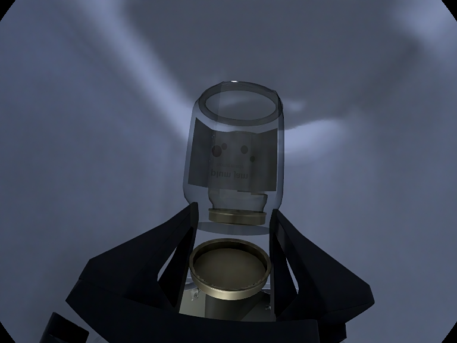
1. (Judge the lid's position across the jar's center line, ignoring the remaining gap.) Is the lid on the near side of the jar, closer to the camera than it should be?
No
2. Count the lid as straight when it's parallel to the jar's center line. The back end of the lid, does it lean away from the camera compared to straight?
Yes
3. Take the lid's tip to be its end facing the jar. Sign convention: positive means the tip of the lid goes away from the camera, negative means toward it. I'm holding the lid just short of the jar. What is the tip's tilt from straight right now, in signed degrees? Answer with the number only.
-21.7
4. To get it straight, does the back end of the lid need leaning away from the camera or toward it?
Toward the camera
